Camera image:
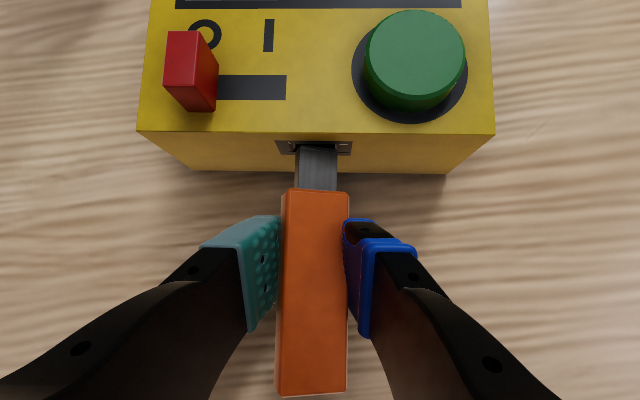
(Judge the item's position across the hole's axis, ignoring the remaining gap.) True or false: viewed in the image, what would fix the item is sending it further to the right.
False
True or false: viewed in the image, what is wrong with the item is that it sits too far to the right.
True
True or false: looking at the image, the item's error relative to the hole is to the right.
True
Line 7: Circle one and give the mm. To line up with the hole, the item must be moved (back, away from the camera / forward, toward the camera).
Back, away from the camera, 2.5 mm
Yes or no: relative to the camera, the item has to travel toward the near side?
No
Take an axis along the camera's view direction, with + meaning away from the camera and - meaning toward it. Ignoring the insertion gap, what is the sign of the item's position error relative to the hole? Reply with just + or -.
-
